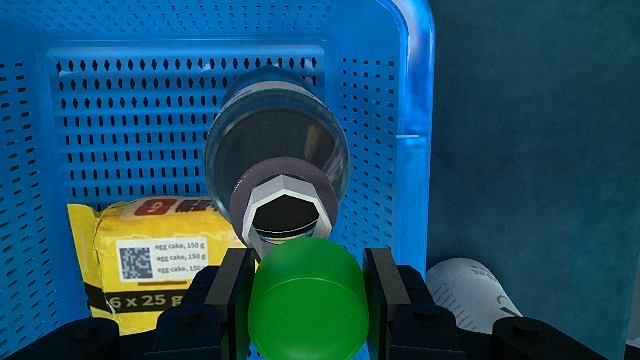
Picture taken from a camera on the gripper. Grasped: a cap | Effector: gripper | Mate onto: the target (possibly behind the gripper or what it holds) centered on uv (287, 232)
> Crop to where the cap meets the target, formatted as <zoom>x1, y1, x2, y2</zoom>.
<zoom>170, 90, 440, 360</zoom>
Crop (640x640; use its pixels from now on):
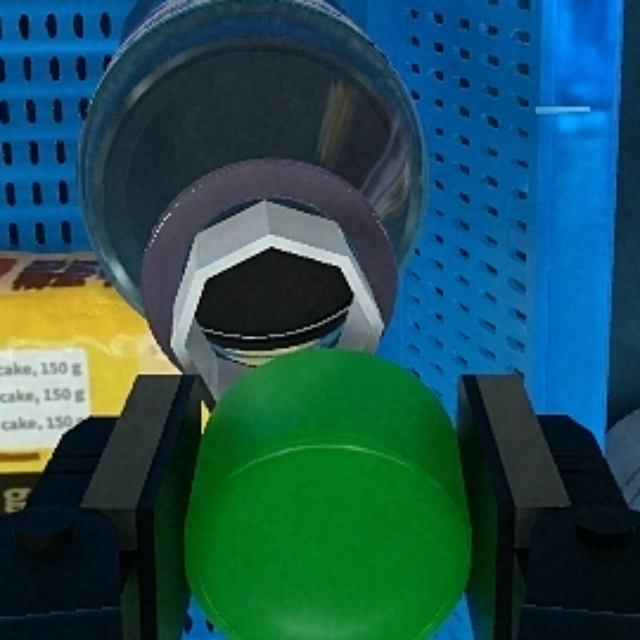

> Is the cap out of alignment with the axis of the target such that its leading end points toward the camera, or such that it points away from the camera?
toward

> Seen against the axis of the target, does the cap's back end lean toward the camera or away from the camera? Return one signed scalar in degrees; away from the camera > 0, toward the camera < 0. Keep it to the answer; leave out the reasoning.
5

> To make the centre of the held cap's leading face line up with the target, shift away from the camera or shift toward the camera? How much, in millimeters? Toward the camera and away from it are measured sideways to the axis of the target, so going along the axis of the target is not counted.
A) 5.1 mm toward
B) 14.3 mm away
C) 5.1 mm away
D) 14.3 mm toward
D

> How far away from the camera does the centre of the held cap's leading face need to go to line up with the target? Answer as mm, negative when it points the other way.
-14.3

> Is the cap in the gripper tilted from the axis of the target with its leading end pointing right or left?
right

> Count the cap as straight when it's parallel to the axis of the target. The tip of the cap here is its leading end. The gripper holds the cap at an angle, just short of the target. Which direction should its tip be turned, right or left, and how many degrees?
Left, 6 degrees

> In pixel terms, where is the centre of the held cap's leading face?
(329, 465)

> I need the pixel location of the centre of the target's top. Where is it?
(278, 336)

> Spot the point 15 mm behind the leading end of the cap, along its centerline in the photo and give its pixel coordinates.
(328, 540)

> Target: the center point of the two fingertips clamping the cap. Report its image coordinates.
(328, 476)

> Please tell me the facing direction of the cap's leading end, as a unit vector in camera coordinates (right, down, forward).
[-0.01, -0.36, 0.93]

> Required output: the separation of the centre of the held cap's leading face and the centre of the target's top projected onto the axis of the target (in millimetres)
6.8 mm

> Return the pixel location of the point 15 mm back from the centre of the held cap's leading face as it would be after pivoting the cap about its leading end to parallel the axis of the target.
(341, 526)

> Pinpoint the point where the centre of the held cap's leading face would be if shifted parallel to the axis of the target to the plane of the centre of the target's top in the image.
(324, 440)
